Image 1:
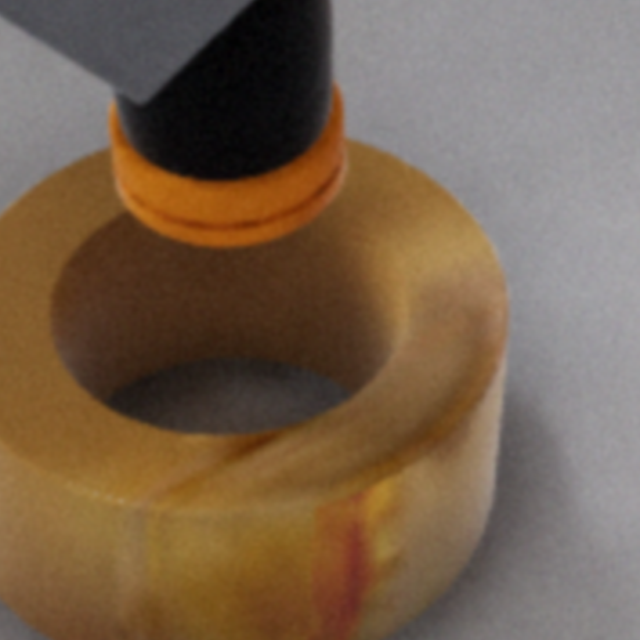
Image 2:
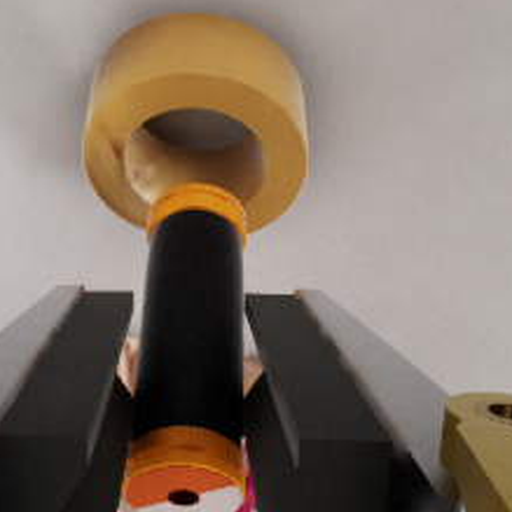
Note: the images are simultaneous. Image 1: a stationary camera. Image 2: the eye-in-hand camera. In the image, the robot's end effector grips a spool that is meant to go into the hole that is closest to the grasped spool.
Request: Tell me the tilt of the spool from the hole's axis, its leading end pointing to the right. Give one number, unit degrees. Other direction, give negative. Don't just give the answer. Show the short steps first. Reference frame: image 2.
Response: Leading end at [197, 218]
50 mm back along its center line: [186, 448]
If it were straight, that would be at [187, 459]
The difference has a component of 1.9 px to the left
At about 6.72 px/mm, that's 1.9 / 6.72 = 0.3 mm
Its back end leans asin(0.3 / 50) = 0° that way
So: 0

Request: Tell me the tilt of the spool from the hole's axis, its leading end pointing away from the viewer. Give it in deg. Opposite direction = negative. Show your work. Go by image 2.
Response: If it were straight, the spool would be seen about 46° from end-on
It's seen about 42° from end-on
Its back end leans 46 - 42 = 4° toward the viewer, so its leading end points away from the viewer
So: 4

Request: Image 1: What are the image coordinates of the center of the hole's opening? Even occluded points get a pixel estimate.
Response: [228, 305]

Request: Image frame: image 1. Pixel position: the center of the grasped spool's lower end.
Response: [231, 168]

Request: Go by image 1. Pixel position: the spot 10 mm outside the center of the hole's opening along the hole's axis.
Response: [227, 214]

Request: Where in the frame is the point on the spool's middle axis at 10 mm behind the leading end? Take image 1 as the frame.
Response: [222, 71]

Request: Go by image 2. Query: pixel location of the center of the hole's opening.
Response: [195, 164]

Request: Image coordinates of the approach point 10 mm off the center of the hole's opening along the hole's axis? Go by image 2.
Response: [194, 200]

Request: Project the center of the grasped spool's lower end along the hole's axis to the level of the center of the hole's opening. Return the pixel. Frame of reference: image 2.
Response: [198, 166]

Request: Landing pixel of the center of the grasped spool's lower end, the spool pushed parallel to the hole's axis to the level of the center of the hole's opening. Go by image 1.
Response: [231, 299]
